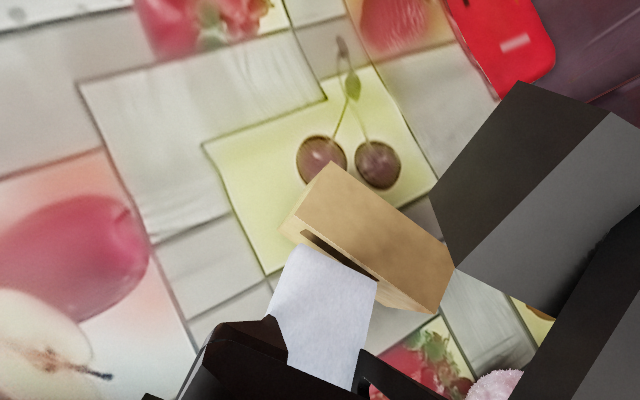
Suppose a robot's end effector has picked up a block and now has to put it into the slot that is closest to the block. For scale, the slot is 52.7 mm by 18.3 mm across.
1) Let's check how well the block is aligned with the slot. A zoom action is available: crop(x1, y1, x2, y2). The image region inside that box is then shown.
crop(210, 180, 430, 400)
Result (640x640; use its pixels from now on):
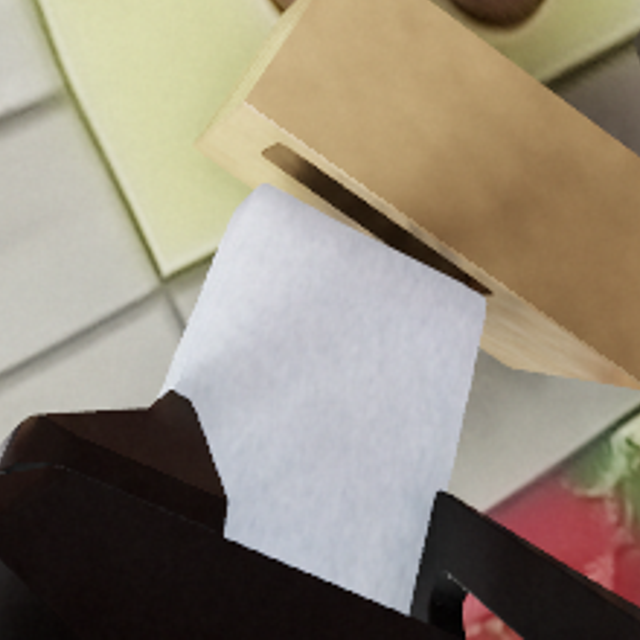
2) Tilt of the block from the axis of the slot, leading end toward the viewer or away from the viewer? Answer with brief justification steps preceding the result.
If it were straight, the block would be seen about 78° from end-on
It's seen about 64° from end-on
Its rear end leans 78 - 64 = 14° toward the viewer, so its leading end points away from the viewer
Answer: Away
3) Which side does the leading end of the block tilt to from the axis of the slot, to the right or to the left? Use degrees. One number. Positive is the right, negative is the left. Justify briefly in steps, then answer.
Leading end at (362, 249)
50 mm back along its center line: (280, 514)
If it were straight, that would be at (222, 489)
The difference has a component of 60.3 px to the right
At about 5.94 px/mm, that's 60.3 / 5.94 = 10.2 mm
Its rear end leans asin(10.2 / 50) = 12° that way, so its leading end points to the left
Answer: -12
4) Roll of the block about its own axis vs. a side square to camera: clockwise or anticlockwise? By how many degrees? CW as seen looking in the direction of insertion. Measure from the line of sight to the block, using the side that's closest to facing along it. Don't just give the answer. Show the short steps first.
Across its leading end, its midline runs from (249, 191) to (470, 304)
Square to the camera, that would run from (240, 208) to (487, 290)
So it's rolled about 20° clockwise
Answer: Clockwise, 20°
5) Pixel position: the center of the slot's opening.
(375, 222)
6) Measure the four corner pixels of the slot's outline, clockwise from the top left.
(257, 153), (279, 140), (499, 295), (458, 294)
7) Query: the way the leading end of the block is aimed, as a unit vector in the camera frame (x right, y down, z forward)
[0.30, -0.75, 0.58]
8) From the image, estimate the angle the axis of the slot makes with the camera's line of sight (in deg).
76°
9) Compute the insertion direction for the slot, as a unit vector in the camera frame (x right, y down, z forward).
[0.51, -0.78, 0.36]
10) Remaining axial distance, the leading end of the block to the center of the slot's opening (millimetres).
6.0 mm
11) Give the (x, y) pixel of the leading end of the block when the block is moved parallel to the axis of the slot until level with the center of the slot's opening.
(377, 223)
